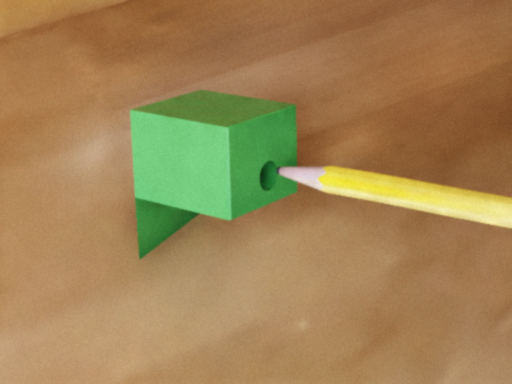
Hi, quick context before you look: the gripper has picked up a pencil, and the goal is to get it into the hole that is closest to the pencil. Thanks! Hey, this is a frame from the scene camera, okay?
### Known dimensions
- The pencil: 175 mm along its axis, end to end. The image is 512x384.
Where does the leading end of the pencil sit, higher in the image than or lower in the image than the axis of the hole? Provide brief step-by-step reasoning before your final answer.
Leading end at (276, 170), hole at (268, 175)
Gap along the axis ≈ 2.7 mm
Pushed straight in, it lands at (269, 168)
Its miss has a component of 7.1 px up in the image
Scale that way ≈ 3.54 px/mm
Offset = 7.1 / 3.54 = 2.0 mm
Final answer: Higher
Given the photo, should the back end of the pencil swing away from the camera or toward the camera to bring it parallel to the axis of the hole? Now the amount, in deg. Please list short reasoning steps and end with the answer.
If it were straight, the pencil would be seen about 54° from end-on
It's seen about 58° from end-on
Its back end leans 58 - 54 = 4° away from the camera, so its leading end points toward the camera
Final answer: Toward, 4°
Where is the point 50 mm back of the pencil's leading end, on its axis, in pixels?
(439, 201)
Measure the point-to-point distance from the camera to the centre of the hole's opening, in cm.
32.0 cm
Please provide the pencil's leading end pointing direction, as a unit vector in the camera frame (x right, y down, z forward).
[-0.83, -0.17, 0.54]
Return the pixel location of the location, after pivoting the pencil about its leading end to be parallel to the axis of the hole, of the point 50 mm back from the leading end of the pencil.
(433, 202)
